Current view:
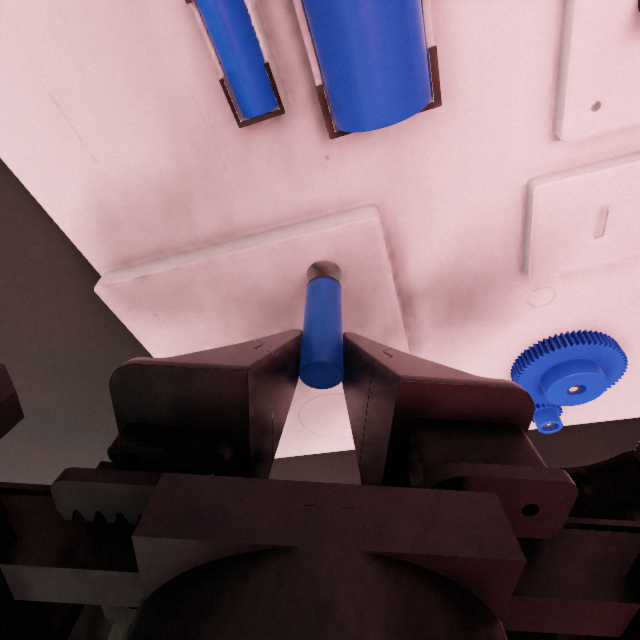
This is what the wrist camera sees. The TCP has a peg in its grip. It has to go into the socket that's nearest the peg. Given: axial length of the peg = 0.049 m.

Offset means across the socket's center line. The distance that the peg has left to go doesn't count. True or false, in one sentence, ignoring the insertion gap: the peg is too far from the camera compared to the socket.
False, it is not too far from the camera.
